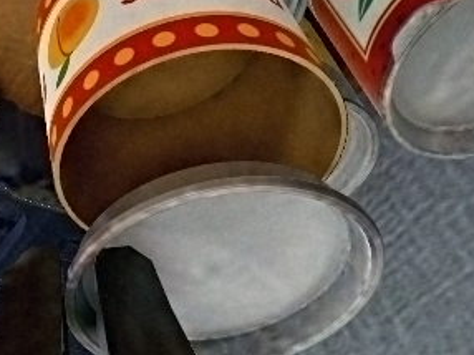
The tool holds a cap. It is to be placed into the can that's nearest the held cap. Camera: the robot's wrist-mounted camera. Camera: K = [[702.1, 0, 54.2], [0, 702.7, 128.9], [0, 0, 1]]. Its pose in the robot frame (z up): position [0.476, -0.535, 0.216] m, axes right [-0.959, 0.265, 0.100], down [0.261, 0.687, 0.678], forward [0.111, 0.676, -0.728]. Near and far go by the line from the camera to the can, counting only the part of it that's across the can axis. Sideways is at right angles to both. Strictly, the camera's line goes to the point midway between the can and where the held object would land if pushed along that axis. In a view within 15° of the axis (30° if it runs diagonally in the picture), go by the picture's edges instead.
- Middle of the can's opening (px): [199, 161]
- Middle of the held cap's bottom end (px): [212, 259]
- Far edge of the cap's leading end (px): [236, 328]
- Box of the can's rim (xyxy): [59, 48, 341, 249]
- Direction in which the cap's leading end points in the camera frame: [-0.06, -0.67, 0.74]
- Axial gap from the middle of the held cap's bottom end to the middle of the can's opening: 16.9 mm
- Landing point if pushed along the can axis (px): [193, 200]
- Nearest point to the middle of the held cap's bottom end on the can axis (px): [220, 220]
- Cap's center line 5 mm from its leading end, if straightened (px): [218, 278]

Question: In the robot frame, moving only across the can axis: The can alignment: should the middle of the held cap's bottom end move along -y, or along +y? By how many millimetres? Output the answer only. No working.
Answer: -y, 12.7 mm

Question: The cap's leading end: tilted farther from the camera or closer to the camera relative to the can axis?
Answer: Farther

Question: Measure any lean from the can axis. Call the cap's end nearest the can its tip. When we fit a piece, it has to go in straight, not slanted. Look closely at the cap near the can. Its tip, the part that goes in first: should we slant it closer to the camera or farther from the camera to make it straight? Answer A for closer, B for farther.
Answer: A

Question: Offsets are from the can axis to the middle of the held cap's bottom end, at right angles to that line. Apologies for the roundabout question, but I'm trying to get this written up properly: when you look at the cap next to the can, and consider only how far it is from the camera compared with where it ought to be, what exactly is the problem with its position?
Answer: It's too far from the camera

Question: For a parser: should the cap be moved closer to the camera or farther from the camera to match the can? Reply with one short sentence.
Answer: It should be moved closer to the camera.

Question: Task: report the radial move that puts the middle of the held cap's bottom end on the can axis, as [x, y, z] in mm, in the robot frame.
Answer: [-3.1, -12.7, 0.0]

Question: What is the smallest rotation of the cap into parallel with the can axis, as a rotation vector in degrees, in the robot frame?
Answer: [-2, -2, 0]

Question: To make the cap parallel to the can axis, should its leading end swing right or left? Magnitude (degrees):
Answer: Left, 2°
